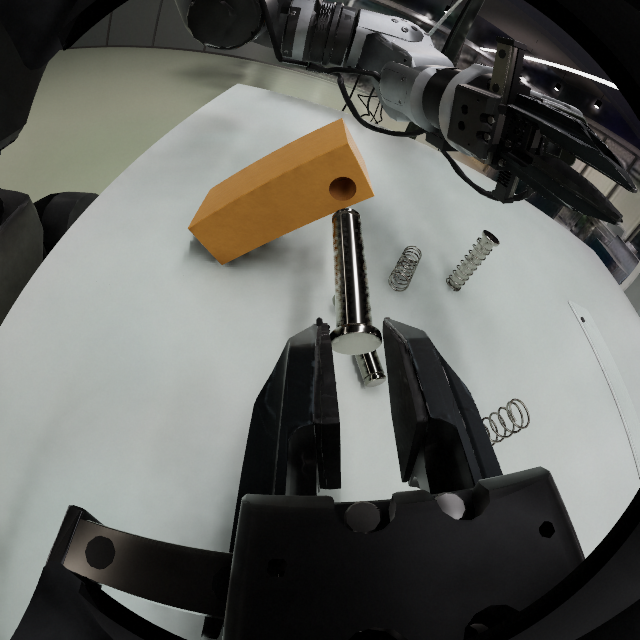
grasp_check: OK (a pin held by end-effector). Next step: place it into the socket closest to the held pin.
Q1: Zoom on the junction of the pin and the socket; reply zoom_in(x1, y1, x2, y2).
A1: zoom_in(260, 130, 440, 310)
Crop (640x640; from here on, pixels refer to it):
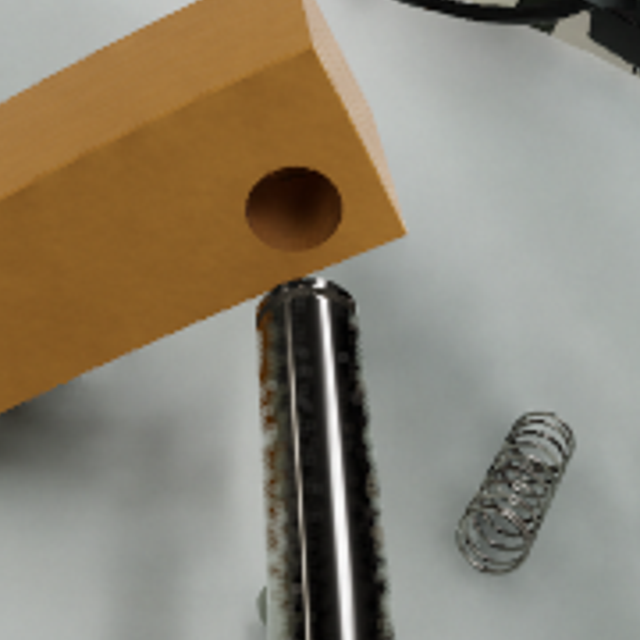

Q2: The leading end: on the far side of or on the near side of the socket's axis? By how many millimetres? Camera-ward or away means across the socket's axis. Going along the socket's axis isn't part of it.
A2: 2.3 mm to the near side

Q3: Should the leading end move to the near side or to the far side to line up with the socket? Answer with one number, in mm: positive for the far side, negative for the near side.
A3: 2.3

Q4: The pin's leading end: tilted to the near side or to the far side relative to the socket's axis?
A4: near side

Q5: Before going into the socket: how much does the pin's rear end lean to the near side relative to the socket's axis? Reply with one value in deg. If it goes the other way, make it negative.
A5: -10

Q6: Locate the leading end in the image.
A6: (306, 312)

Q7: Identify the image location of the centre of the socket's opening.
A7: (294, 209)

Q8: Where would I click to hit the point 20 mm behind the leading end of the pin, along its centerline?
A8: (317, 438)

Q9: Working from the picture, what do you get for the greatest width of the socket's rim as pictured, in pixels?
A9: 98

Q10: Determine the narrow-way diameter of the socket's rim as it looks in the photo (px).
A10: 85

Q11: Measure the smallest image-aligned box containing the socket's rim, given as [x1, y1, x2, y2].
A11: [245, 166, 342, 251]

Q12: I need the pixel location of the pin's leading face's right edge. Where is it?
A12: (357, 308)

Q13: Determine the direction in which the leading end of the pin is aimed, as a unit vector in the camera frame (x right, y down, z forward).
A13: [-0.01, -0.87, 0.49]

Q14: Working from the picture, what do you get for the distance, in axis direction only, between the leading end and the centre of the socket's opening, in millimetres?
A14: 31.9

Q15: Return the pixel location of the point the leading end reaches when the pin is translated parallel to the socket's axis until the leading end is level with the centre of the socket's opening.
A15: (293, 195)
